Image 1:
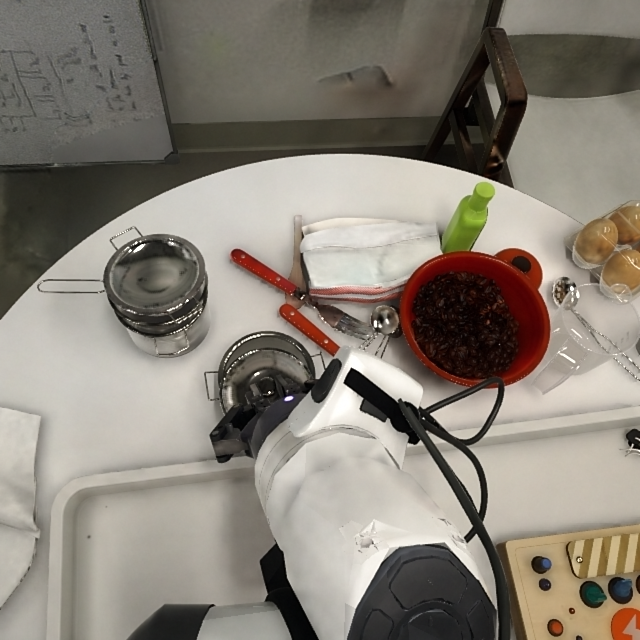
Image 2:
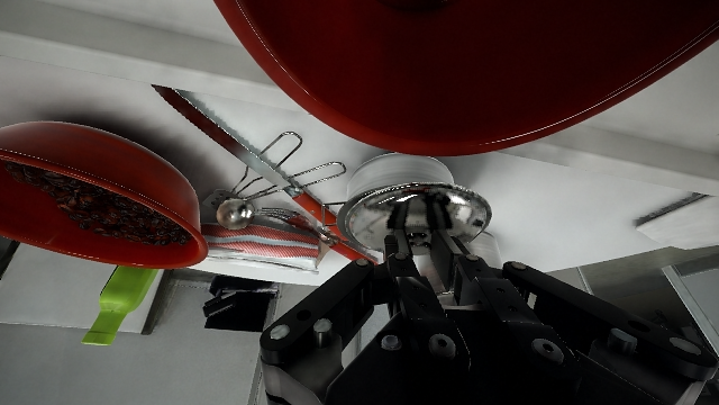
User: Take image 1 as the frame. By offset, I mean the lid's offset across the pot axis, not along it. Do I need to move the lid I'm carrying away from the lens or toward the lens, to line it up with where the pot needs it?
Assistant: I need to move it away from the lens.
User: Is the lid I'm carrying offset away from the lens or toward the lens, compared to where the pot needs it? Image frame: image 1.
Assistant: It's offset toward the lens.
